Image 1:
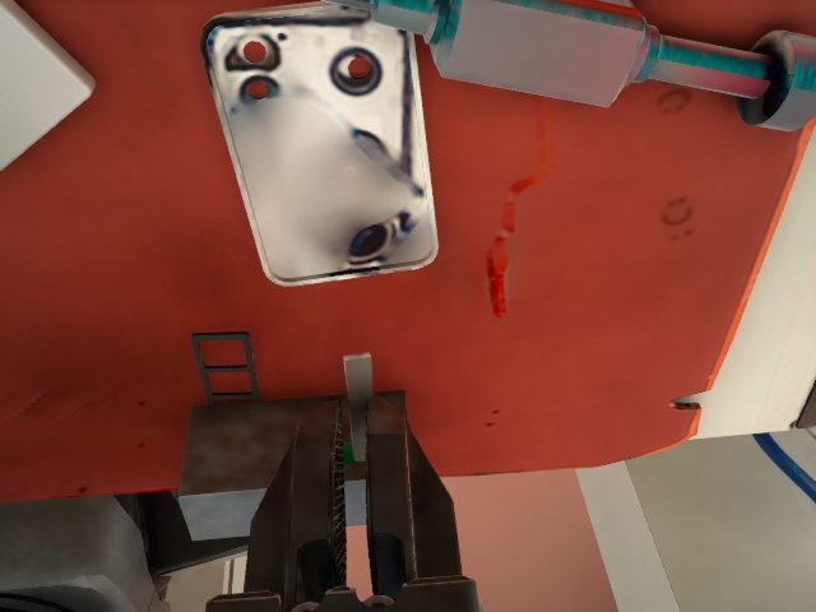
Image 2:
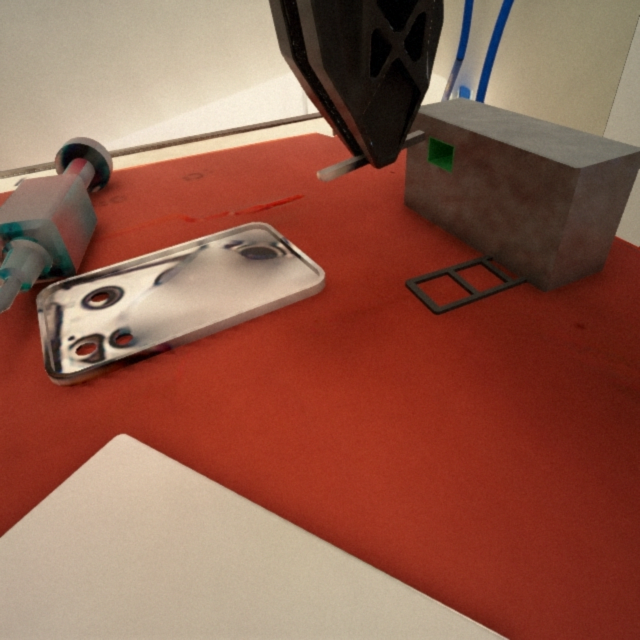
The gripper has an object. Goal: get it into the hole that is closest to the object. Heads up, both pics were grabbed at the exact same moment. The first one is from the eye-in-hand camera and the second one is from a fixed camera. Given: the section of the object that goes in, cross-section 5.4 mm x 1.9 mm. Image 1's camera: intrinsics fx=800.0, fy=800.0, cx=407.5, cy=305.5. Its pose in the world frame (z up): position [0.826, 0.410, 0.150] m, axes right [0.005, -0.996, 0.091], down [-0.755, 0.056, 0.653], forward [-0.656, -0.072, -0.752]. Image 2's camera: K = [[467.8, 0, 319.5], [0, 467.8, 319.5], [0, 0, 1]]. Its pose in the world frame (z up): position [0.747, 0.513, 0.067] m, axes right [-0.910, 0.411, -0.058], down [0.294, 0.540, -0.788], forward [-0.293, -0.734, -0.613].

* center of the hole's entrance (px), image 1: (348, 453)
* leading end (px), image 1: (365, 461)
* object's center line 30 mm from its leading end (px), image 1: (359, 359)
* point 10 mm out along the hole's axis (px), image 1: (346, 427)
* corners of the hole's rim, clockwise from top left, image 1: (328, 445), (368, 441), (369, 461), (329, 465)
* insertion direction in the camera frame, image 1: [0.02, 0.75, 0.66]
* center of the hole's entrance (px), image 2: (440, 154)
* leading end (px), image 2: (424, 133)
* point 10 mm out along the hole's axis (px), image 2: (408, 161)
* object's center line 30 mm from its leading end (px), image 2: (323, 175)
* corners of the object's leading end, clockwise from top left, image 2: (419, 129), (429, 130), (430, 137), (420, 137)
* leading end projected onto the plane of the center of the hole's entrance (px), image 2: (432, 132)
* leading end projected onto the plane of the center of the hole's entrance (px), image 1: (366, 467)
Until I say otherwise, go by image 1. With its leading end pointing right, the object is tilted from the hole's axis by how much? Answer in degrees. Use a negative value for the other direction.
-1
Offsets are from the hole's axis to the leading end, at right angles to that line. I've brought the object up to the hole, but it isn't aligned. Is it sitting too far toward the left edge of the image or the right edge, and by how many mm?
The right edge, 4 mm
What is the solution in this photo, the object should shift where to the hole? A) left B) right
A
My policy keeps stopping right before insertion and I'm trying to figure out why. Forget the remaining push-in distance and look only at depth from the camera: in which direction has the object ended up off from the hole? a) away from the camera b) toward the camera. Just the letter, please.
b
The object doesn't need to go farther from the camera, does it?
Yes, it does.
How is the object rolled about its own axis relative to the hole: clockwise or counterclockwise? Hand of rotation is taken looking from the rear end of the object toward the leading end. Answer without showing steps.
counterclockwise
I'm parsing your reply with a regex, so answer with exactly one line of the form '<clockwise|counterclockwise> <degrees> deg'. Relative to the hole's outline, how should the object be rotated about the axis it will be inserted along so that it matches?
clockwise 13 deg
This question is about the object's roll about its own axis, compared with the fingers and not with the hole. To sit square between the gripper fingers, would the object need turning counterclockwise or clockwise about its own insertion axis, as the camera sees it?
Clockwise
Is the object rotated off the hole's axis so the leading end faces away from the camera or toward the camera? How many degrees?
toward, 9°
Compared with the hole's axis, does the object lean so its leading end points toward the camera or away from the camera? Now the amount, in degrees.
toward, 9°
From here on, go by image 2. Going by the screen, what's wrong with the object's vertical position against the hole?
It's high
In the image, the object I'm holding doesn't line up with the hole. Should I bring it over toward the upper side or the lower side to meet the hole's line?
lower
